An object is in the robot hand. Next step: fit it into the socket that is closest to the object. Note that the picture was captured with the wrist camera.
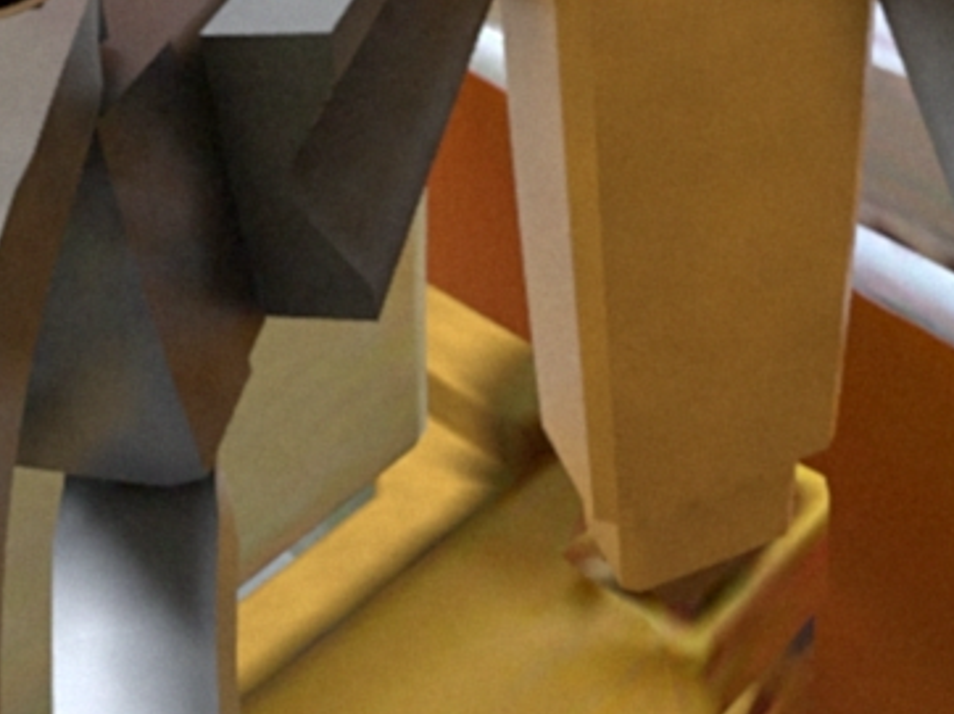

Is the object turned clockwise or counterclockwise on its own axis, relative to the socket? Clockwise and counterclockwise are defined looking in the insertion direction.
clockwise
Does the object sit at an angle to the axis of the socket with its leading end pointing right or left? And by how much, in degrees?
5° left
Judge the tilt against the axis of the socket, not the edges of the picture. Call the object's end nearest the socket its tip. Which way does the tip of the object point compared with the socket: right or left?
Left
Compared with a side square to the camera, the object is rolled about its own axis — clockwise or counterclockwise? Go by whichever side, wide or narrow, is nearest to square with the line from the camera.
counterclockwise
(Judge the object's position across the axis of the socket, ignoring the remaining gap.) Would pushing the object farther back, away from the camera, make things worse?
No
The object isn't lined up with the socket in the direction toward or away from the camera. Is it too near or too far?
Too near
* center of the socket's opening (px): (695,522)
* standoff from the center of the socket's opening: 6 mm
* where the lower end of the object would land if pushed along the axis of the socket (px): (692,550)
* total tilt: 5°
